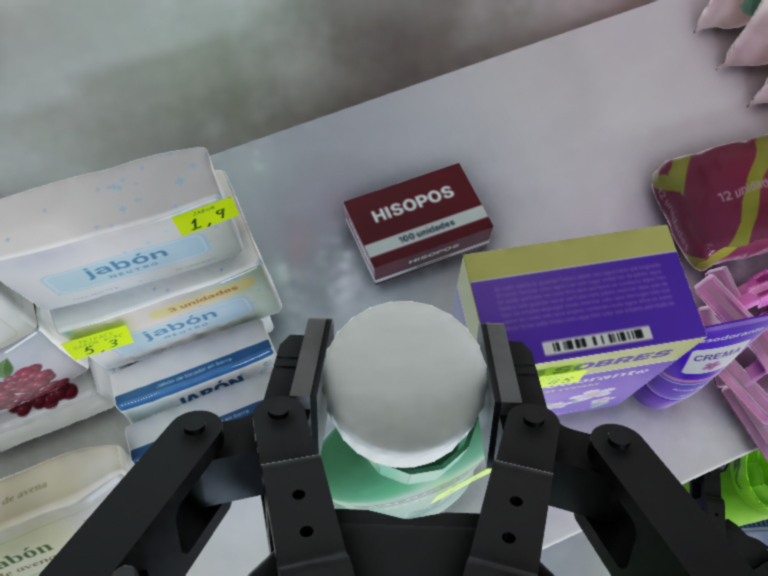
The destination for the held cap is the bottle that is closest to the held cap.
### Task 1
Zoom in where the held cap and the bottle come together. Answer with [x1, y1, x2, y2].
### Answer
[300, 280, 580, 560]
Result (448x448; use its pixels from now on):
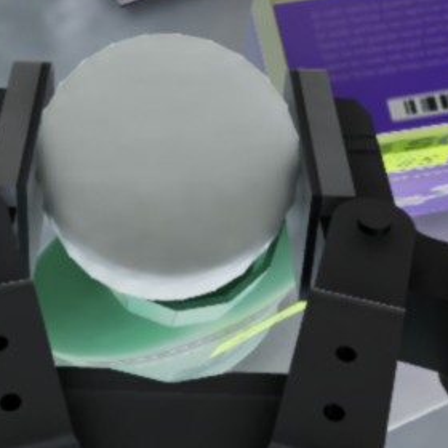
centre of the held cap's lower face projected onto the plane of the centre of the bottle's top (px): (162, 192)
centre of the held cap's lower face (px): (163, 186)
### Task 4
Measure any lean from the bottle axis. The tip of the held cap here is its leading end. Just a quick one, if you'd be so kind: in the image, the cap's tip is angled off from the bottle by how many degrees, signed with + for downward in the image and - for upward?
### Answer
-4°
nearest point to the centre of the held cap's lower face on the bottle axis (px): (187, 204)
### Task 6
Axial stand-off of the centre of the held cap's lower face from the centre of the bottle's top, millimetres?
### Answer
Can't tell exactly when looking along the axis: probably 0 to 21 mm. A side view would settle it.
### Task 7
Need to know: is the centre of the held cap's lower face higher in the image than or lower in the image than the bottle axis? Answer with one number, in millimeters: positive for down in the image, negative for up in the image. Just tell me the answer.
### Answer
-3.3
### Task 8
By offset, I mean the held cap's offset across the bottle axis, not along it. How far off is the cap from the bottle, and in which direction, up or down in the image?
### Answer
3.3 mm up
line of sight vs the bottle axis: 12°
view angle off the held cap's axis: 8°
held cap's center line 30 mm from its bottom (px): (169, 159)
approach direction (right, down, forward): [-0.01, 0.36, 0.93]
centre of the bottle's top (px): (185, 210)
